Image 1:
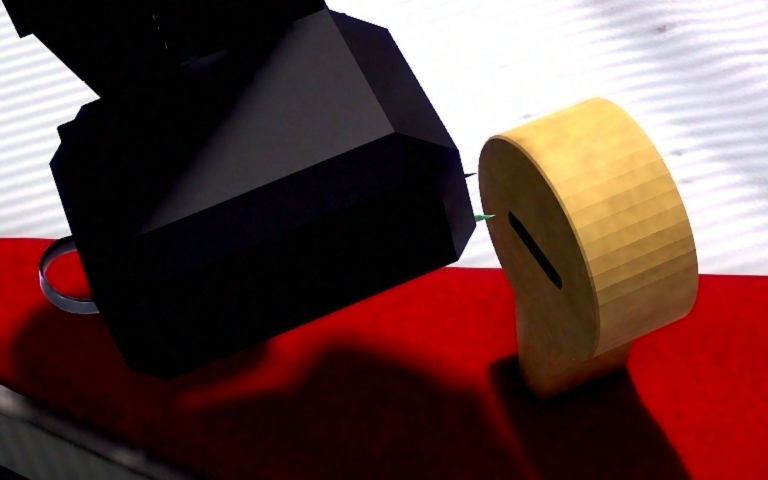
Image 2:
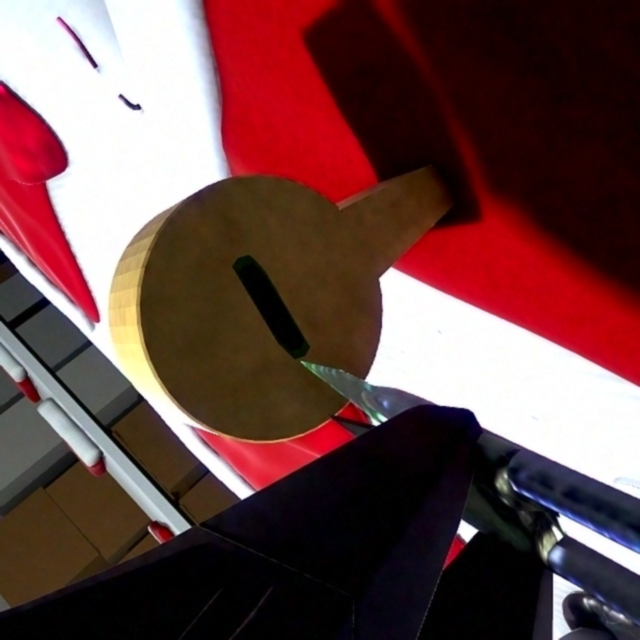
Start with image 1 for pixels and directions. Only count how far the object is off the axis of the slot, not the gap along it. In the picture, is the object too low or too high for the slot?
It's too high in the picture.

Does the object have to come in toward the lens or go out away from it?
in

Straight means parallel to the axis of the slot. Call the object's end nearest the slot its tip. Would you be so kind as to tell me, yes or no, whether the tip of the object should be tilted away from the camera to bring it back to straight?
No

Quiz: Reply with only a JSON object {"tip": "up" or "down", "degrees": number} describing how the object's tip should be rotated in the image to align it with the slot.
{"tip": "up", "degrees": 10}

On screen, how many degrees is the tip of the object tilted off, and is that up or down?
10°, down

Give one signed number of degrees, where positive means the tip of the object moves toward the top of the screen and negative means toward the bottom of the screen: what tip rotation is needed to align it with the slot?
10
